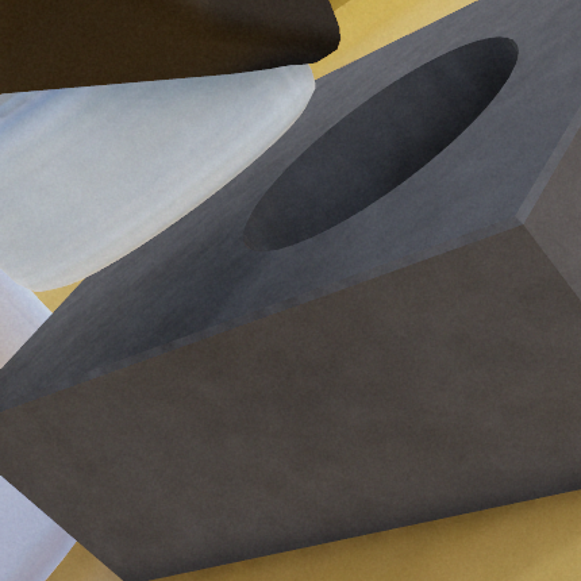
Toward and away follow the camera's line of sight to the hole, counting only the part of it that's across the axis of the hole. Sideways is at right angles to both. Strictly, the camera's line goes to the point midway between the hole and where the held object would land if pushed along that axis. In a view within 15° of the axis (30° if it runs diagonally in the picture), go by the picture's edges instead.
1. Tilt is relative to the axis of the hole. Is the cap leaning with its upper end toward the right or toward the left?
Its upper end is leaning toward the right.
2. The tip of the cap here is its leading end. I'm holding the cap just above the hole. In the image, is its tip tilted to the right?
No
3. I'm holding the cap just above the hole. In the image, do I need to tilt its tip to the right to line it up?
Yes
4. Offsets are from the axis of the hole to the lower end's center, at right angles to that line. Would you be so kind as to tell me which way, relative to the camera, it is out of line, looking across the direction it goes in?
Toward the camera
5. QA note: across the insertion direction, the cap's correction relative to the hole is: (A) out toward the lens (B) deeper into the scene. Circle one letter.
B
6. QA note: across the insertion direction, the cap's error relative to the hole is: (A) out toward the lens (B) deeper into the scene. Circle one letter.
A
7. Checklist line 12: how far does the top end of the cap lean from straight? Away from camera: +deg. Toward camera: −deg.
3.5°
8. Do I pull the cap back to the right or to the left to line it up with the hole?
right
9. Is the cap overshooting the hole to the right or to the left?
left
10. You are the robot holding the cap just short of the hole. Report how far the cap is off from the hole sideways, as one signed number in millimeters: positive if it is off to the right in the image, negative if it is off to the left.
-18 mm
